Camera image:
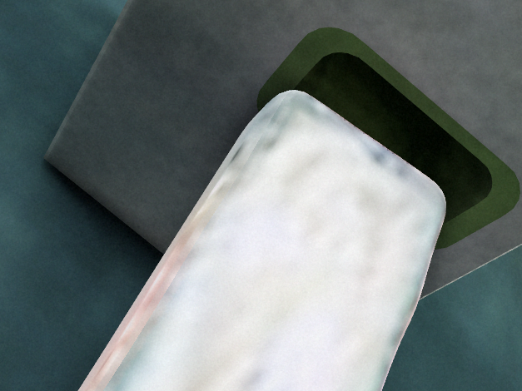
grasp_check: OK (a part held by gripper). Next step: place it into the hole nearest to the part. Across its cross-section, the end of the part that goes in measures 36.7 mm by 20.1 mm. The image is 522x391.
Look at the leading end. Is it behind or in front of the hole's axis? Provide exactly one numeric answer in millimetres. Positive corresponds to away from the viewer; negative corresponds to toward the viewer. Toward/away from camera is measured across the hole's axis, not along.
-0.3
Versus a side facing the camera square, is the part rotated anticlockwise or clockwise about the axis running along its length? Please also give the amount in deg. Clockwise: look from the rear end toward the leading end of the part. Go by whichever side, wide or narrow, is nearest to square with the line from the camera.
Clockwise, 17.3 deg
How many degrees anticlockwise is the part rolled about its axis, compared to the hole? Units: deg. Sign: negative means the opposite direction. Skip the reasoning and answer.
1.2
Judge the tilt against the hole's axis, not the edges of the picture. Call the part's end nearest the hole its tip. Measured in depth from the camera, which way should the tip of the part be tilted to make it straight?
Away from the camera
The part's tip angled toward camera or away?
toward
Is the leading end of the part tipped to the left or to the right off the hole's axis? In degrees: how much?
Right, 1.3 deg
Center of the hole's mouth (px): [382, 147]
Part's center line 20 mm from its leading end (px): [305, 245]
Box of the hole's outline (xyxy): [269, 38, 507, 240]
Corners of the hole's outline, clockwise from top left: [339, 38], [507, 184], [419, 240], [269, 114]
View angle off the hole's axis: 35.8 deg
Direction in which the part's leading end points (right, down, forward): [0.46, -0.77, 0.44]
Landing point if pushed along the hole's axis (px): [359, 136]
